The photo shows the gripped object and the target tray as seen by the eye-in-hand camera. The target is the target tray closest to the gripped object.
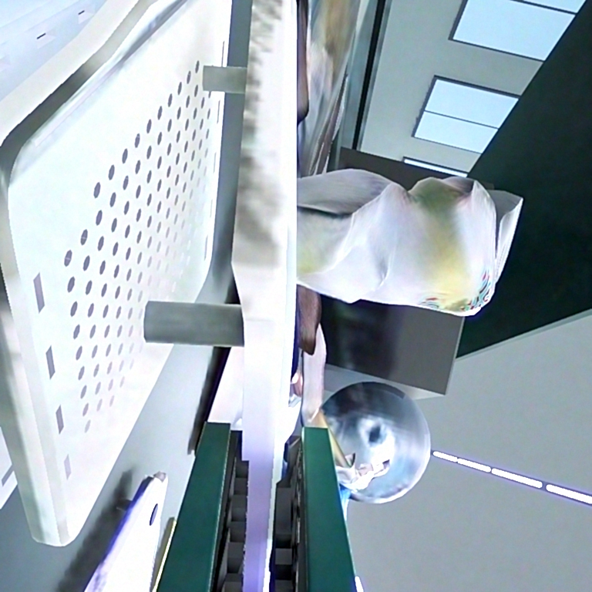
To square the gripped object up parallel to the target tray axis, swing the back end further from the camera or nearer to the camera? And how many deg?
Nearer, 6 degrees

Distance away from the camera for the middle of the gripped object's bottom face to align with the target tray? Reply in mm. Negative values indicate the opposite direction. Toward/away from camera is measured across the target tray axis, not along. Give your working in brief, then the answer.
Leading end at (190,316), target tray at (155,238)
Gap along the axis ≈ 15.7 mm
Pushed straight on, it lands at (127,299)
Its miss has a component of 10.5 px nearer to the camera
Scale that way ≈ 1.19 px/mm
Offset = 10.5 / 1.19 = 8.8 mm
Final answer: 8.8

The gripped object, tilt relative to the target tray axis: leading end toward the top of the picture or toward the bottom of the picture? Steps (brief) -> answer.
Leading end at (190,316)
20 mm back along its center line: (274,320)
If it were straight, that would be at (271,338)
The difference has a component of 17.4 px toward the top of the picture
At about 4.21 px/mm, that's 17.4 / 4.21 = 4.1 mm
Its back end leans asin(4.1 / 20) = 12° that way, so its leading end points toward the bottom of the picture
Final answer: Down
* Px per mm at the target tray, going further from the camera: 1.1
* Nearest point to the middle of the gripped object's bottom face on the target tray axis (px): (214,254)
